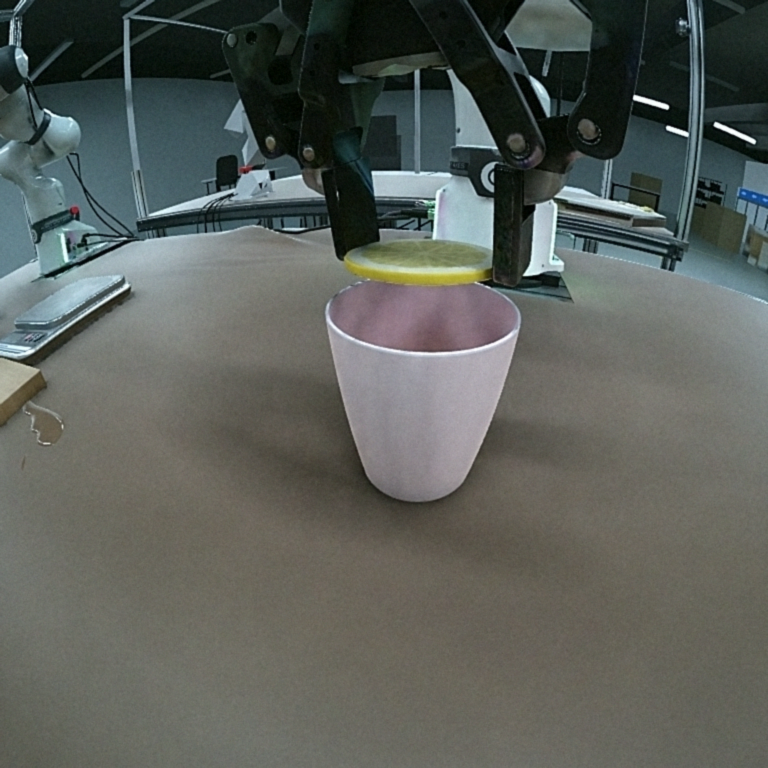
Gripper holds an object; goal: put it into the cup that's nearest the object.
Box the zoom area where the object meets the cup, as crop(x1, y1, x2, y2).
crop(200, 90, 550, 440)
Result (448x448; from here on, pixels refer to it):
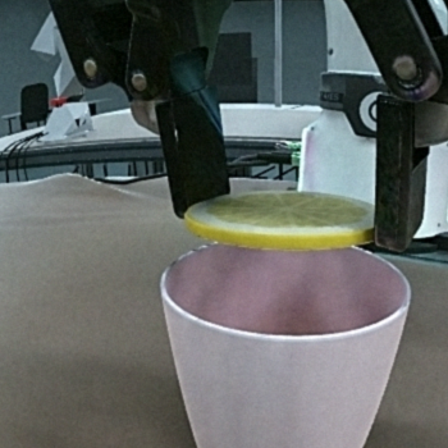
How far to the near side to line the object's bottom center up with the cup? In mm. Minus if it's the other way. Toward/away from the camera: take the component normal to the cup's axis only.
0.7
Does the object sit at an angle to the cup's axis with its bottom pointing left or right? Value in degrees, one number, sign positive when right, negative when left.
1
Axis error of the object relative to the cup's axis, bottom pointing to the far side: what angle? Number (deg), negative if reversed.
-3
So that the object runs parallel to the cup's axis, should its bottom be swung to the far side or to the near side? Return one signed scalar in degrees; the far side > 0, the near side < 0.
3
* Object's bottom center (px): (287, 220)
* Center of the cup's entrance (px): (286, 274)
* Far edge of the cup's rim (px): (287, 236)
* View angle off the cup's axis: 67°
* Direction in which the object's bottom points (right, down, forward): [0.03, 0.84, 0.54]
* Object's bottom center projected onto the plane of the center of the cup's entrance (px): (285, 273)
